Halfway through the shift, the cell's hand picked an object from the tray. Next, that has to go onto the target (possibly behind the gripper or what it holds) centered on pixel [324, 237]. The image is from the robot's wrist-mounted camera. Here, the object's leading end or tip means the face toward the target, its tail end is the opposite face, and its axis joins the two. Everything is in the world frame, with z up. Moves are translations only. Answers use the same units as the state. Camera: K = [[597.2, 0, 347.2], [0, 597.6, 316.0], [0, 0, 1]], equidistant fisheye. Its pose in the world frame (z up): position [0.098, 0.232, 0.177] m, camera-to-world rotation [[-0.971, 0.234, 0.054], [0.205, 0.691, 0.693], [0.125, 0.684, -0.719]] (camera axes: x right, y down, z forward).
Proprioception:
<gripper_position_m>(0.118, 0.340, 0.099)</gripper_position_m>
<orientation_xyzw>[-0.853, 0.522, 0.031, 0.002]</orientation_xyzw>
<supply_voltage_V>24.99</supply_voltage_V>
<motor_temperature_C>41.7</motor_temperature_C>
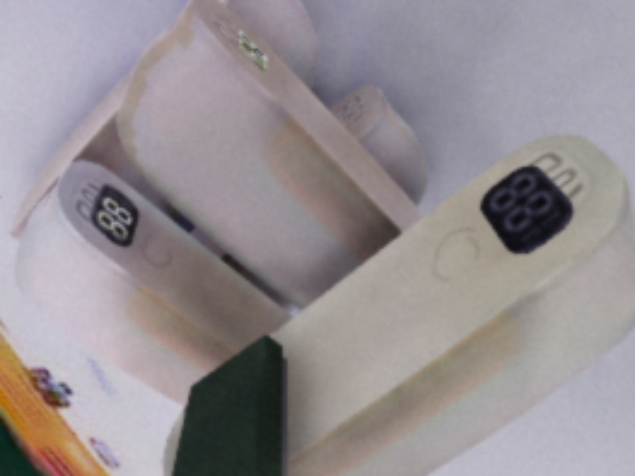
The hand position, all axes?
(0.118, 0.340, 0.099)
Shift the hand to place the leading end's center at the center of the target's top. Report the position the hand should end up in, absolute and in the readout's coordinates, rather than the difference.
(0.126, 0.328, 0.082)
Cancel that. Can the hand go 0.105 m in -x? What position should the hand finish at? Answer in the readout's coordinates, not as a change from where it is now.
(0.013, 0.340, 0.099)
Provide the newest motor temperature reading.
41.7 C
